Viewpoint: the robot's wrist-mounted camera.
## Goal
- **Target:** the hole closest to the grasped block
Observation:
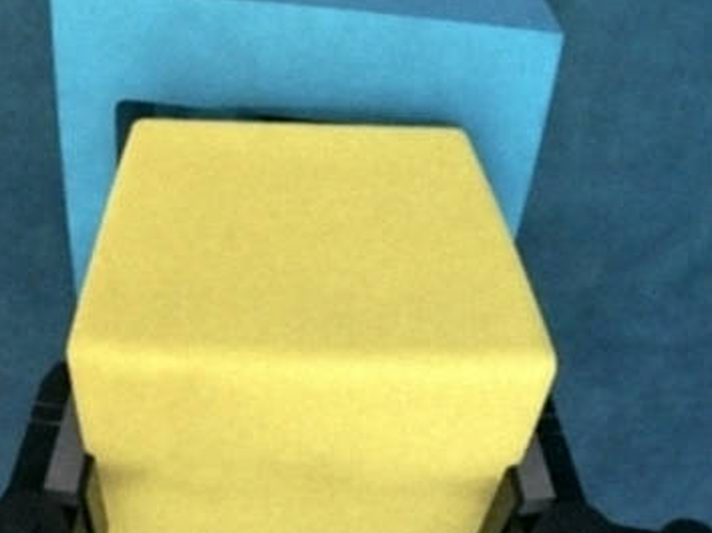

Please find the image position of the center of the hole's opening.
x=258, y=240
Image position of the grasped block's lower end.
x=291, y=253
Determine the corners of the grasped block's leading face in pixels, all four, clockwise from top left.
x=131, y=114, x=464, y=124, x=420, y=358, x=149, y=351
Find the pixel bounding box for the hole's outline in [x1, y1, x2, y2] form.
[112, 96, 425, 358]
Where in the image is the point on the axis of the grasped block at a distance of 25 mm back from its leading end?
x=292, y=327
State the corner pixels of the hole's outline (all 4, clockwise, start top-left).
x=112, y=96, x=425, y=131, x=383, y=358, x=125, y=322
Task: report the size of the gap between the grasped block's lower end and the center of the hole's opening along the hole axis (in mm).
11.4
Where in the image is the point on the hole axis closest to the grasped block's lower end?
x=251, y=269
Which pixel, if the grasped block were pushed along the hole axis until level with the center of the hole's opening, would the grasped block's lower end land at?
x=297, y=224
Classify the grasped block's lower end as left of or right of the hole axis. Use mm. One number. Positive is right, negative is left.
8.5
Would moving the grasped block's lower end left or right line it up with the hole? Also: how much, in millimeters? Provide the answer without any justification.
8.5 mm left
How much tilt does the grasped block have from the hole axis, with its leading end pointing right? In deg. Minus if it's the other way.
-6.9
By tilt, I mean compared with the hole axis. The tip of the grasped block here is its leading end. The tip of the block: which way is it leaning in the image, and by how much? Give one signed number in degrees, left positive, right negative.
6.9°
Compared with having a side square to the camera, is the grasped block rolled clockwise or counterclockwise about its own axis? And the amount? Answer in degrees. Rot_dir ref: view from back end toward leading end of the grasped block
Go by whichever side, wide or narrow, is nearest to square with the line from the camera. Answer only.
3.2 degrees clockwise
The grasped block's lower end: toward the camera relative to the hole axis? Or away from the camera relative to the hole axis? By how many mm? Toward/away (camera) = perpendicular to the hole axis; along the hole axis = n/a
7.3 mm toward
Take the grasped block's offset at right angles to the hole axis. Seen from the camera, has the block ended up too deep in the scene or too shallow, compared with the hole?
Too shallow
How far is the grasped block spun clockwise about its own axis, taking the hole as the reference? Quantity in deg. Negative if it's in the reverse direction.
-1.4
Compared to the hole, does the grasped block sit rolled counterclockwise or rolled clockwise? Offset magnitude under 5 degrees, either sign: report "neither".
neither
